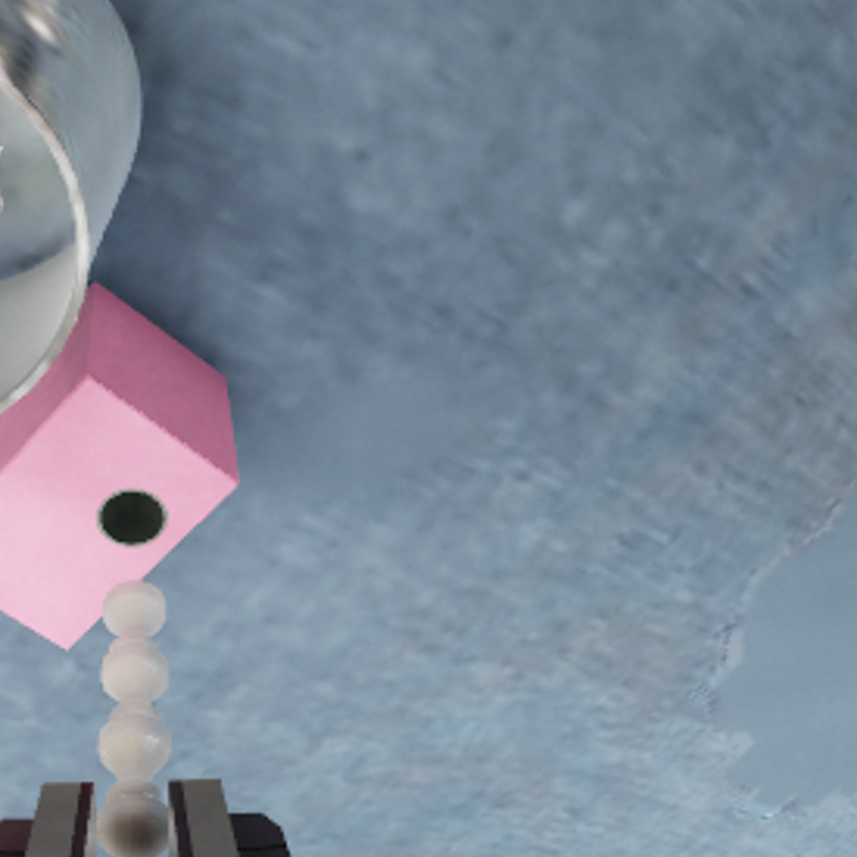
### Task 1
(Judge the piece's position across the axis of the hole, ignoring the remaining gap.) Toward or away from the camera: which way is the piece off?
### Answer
Away from the camera
